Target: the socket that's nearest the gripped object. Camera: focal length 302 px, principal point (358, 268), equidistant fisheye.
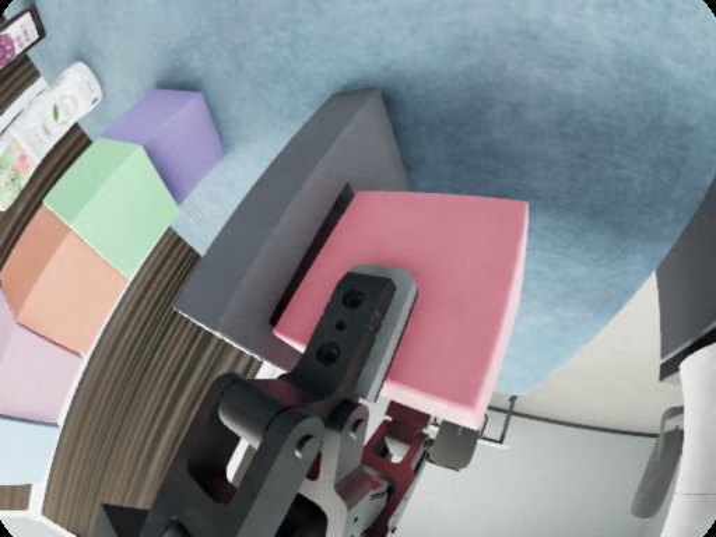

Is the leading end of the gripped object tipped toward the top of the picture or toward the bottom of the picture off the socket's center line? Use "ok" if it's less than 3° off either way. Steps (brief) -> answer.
Leading end at (352, 297)
50 mm back along its center line: (456, 325)
If it were straight, that would be at (458, 321)
The difference has a component of 3.7 px toward the bottom of the picture
At about 2.5 px/mm, that's 3.7 / 2.5 = 1.5 mm
Its back end leans asin(1.5 / 50) = 2° that way, so its leading end points toward the top of the picture
Answer: ok
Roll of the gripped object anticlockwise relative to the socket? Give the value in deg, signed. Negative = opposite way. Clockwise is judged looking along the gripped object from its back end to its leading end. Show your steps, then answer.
Across its leading end, its midline runs from (318, 363) to (382, 239)
Matched to the socket, that would run from (318, 363) to (382, 239)
So it's rolled about 0°
Answer: 0
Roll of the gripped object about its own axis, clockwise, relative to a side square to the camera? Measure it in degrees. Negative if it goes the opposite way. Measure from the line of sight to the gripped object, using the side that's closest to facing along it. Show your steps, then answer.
Across its leading end, its midline runs from (318, 363) to (382, 239)
Square to the camera, that would run from (333, 366) to (372, 227)
So it's rolled about 21° clockwise
Answer: 21
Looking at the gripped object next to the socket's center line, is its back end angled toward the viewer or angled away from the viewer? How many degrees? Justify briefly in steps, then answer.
If it were straight, the gripped object would be seen about 62° from end-on
It's seen about 57° from end-on
Its back end leans 62 - 57 = 5° toward the viewer, so its leading end points away from the viewer
Answer: Toward, 5°
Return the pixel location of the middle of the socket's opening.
(344, 287)
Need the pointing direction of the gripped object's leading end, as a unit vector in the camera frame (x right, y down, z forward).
[-0.82, -0.18, 0.54]
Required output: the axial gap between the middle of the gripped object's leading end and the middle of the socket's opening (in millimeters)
5.4 mm
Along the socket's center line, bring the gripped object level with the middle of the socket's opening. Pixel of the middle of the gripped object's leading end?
(343, 294)
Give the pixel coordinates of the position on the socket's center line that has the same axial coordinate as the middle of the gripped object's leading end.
(354, 289)
